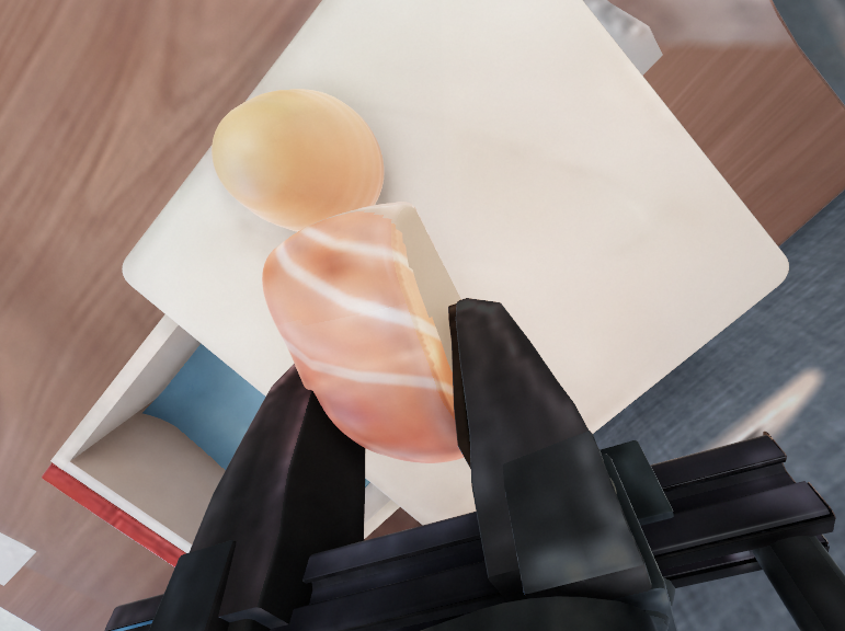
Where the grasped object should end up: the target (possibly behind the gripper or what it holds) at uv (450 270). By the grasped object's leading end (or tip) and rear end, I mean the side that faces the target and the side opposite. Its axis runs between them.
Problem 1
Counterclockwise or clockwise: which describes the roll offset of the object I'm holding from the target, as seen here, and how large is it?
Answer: Clockwise, 24°.

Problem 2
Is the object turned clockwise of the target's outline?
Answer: Yes.

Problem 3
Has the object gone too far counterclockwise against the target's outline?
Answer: No

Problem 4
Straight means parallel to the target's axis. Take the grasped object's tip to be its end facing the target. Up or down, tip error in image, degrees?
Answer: Up 24°

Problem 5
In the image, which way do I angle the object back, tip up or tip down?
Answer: Tip down

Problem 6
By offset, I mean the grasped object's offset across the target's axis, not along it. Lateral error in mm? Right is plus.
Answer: -11 mm

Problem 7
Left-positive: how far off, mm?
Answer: 11 mm

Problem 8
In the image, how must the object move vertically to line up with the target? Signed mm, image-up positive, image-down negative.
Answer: +3 mm

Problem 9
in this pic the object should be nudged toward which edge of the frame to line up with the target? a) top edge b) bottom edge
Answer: a

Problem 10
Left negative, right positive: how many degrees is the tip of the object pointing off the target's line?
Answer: 8°
